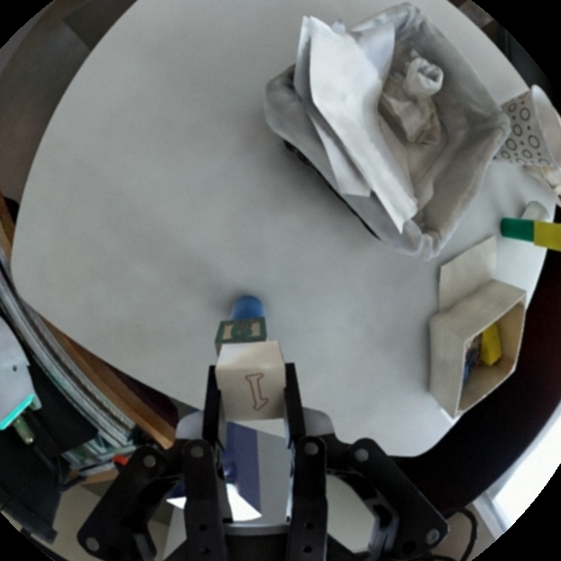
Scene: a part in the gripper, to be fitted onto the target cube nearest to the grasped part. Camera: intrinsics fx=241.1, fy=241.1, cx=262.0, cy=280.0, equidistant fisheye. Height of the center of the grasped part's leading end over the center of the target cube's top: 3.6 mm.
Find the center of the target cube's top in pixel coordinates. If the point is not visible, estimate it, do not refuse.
(244,363)
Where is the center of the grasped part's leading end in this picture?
(252,366)
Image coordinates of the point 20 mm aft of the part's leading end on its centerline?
(251,385)
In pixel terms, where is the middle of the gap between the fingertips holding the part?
(253,374)
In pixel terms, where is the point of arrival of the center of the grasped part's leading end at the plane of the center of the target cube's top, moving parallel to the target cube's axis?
(252,362)
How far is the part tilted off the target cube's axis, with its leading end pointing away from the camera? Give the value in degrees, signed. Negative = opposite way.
6
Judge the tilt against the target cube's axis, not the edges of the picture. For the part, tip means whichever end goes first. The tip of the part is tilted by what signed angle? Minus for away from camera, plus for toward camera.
-6°
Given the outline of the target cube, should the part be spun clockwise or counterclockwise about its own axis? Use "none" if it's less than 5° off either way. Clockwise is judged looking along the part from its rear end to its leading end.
none
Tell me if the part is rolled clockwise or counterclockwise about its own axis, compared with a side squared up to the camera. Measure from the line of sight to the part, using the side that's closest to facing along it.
Counterclockwise
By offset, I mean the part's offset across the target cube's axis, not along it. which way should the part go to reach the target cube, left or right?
left
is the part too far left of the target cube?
no
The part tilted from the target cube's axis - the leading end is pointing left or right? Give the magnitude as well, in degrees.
1° right
